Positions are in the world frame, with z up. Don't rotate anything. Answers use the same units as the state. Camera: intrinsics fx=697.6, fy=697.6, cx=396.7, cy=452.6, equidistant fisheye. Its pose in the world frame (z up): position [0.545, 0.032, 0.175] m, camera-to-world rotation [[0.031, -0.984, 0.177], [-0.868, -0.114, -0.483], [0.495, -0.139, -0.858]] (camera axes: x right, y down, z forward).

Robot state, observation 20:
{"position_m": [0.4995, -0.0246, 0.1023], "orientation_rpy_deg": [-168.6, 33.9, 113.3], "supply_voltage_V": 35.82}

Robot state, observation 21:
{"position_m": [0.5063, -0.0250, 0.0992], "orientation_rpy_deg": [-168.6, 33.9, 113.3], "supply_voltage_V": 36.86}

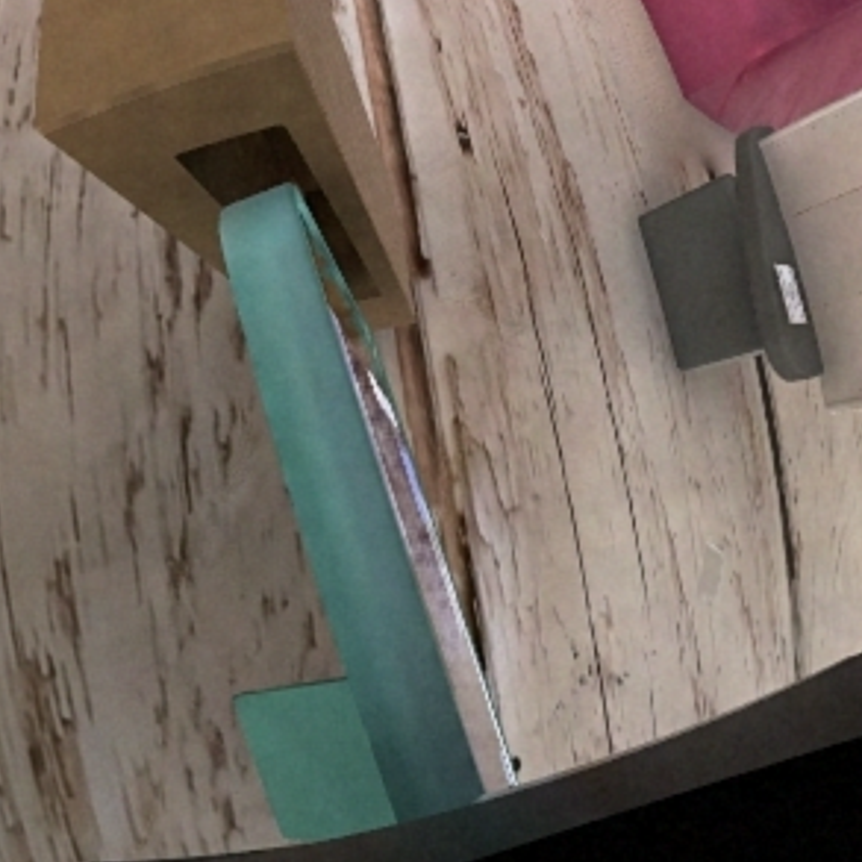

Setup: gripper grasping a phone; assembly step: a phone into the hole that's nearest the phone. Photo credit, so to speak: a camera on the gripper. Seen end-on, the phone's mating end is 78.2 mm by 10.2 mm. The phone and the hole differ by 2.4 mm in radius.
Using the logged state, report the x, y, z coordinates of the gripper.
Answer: [0.5063, -0.0250, 0.0992]
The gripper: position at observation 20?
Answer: [0.4995, -0.0246, 0.1023]
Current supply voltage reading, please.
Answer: 36.86 V
